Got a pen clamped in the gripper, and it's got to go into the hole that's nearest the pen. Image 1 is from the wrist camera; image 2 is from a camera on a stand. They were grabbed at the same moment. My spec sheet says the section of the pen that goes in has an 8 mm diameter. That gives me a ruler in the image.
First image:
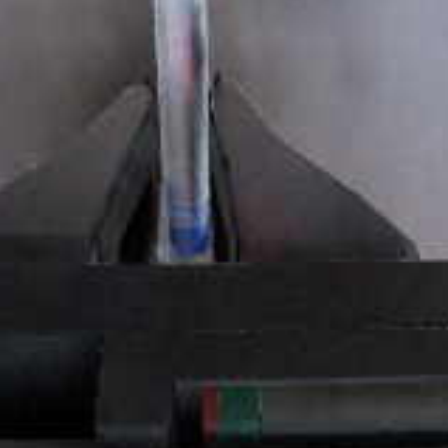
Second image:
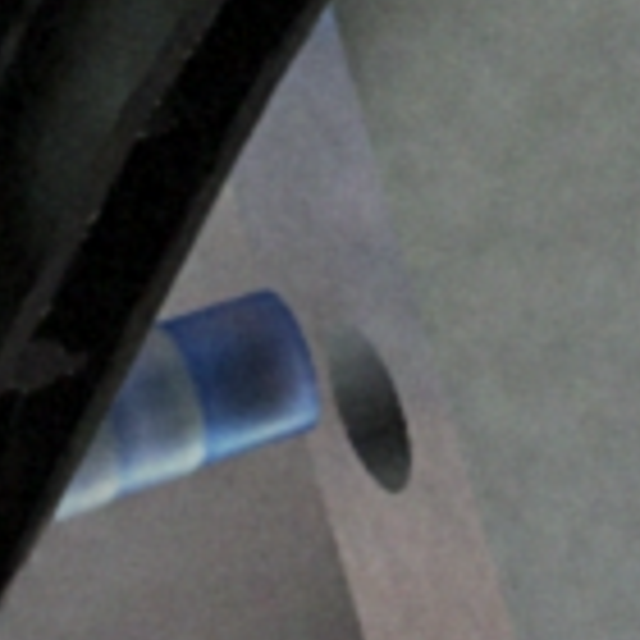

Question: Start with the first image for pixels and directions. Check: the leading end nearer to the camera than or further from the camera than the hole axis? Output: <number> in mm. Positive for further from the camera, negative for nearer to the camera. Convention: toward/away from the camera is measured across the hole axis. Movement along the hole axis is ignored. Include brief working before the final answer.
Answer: The first image: leading end at [189, 246], hole at [180, 250]
The second image: leading end at [293, 357], hole at [368, 406]
Let g be the gap along the axis, d the offset away from the first image's camera, and s the offset to the right in the first image
s ≈ 1.7 mm
In the first image it looks 0.7 mm out along the axis: 0.82 g + 0.58 d = 0.7
In the second image it looks -3.6 mm across the axis (down is positive): 0.8 d - 0.6 s = -3.6
Solving: g = 3.1 mm, d = -3.2 mm
=> -3.2
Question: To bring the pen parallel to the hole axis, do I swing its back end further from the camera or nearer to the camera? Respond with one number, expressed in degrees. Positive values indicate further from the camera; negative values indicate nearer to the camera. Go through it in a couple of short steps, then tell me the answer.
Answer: If it were straight, the pen would be seen about 55° from end-on
It's seen about 53° from end-on
Its back end leans 55 - 53 = 2° nearer to the camera, so its leading end points further from the camera
=> 2
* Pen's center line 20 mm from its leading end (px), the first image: [185, 156]
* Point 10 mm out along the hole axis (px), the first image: [178, 206]
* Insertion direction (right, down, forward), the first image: [0.00, 0.82, 0.57]
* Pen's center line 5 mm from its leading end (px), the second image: [204, 386]
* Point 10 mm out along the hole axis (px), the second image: [191, 469]
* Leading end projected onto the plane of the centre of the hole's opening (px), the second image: [348, 338]
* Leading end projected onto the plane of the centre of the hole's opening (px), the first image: [189, 259]
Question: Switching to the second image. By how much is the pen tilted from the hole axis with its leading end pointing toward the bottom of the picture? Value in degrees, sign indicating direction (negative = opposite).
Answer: 2
